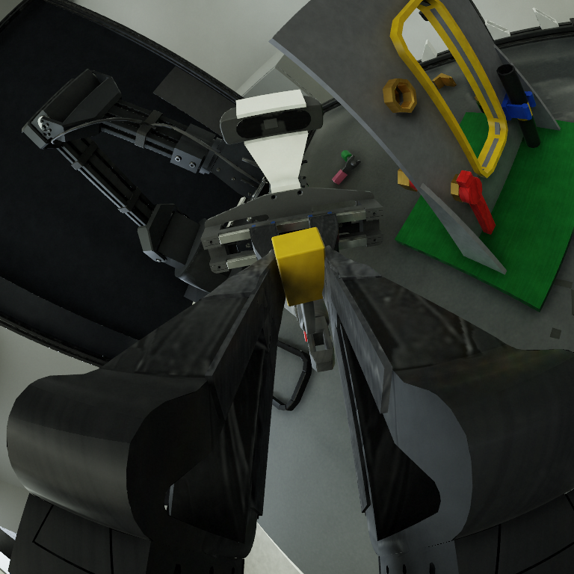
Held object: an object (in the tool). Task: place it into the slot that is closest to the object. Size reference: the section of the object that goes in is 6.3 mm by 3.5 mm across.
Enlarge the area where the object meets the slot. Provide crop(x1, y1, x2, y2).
crop(260, 270, 380, 390)
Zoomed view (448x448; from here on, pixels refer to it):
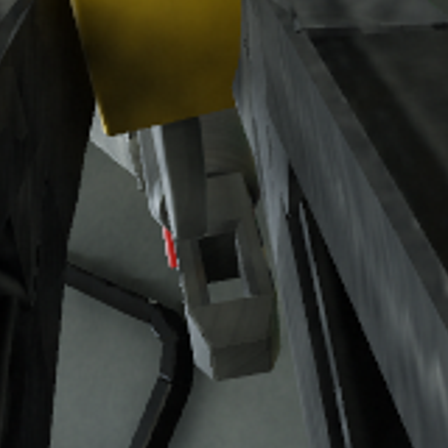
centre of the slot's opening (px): (222, 260)
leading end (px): (188, 222)
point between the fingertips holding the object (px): (159, 17)
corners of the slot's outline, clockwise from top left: (193, 231), (236, 223), (253, 292), (207, 300)
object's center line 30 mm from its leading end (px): (163, 52)
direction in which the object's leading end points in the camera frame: [0.13, 0.57, 0.81]
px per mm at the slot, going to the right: 9.9
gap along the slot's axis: 4 mm
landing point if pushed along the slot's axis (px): (192, 247)
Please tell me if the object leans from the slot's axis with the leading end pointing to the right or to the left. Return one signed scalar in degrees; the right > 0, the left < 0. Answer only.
-1
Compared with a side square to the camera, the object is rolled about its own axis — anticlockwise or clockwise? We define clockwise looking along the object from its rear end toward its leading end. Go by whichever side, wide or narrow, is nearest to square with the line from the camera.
anticlockwise
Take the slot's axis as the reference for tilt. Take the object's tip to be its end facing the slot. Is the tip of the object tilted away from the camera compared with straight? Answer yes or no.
yes
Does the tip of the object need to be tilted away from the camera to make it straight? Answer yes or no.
no
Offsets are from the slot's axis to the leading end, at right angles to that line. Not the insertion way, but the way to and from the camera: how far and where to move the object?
3 mm closer to the camera
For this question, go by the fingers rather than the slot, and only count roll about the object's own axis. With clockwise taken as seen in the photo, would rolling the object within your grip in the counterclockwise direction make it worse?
Yes
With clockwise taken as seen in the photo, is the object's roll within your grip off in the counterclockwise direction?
Yes
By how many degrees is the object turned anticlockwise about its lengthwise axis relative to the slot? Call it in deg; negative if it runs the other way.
4
